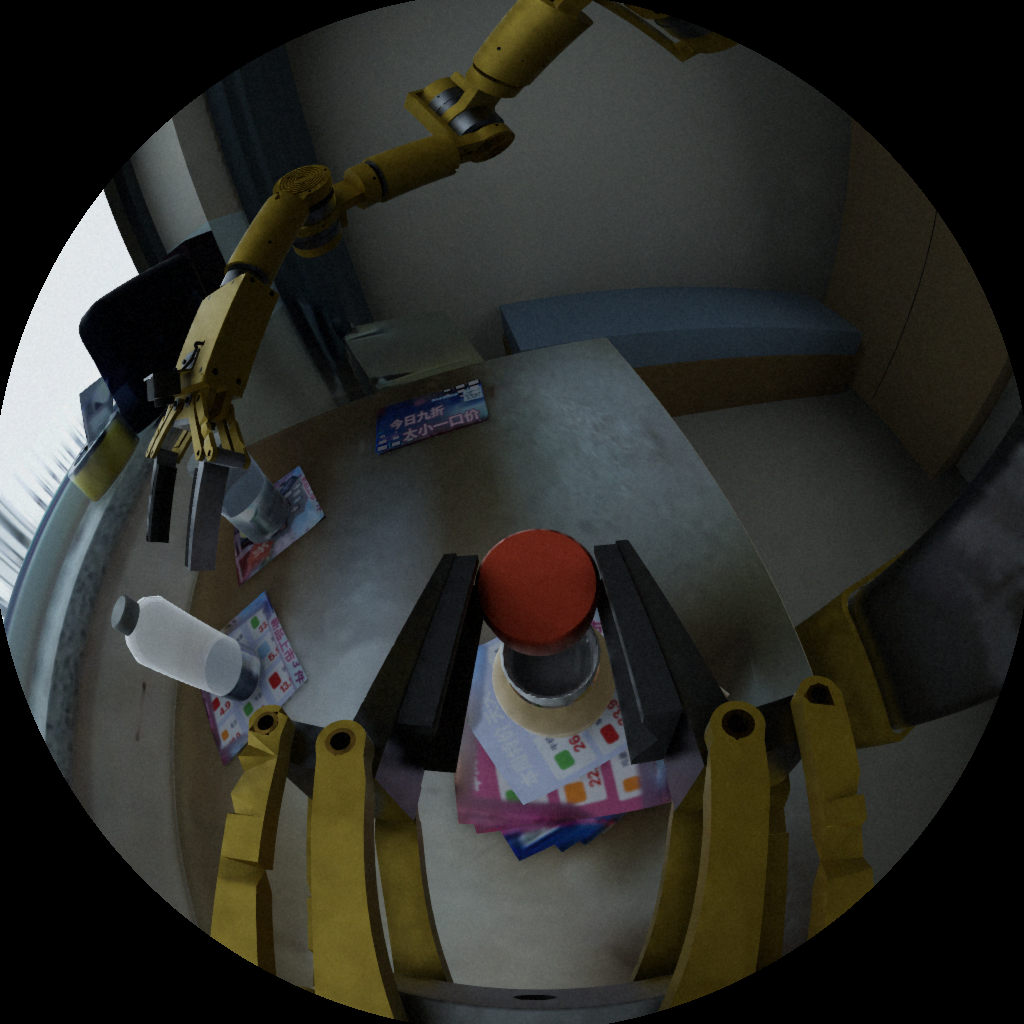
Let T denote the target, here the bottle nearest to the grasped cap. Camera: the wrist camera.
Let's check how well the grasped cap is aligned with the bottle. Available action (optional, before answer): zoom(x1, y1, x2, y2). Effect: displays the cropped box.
zoom(420, 470, 670, 720)
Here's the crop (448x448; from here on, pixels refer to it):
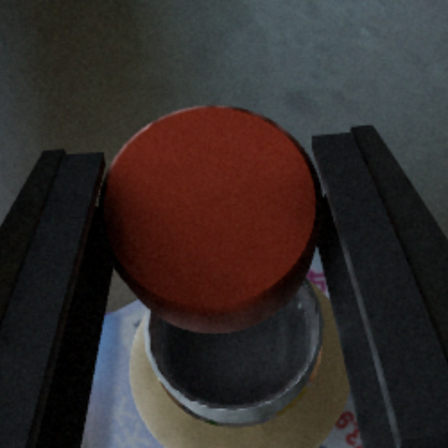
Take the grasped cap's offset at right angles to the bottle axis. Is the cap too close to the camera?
No.
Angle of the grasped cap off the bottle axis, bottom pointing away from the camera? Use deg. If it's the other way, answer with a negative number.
4
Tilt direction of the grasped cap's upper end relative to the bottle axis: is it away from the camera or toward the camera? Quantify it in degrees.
4 degrees toward
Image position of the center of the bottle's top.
x=233, y=327
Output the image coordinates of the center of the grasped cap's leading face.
x=215, y=236
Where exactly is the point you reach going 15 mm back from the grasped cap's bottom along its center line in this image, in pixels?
x=210, y=211
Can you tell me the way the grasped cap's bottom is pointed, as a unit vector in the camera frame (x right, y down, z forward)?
[0.13, 0.52, 0.84]
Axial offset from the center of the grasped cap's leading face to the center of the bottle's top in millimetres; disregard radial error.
Can't tell exactly when looking along the axis: about 0 to 12 mm. A side view would settle it.
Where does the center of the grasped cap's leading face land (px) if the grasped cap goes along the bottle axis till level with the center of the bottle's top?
x=217, y=245
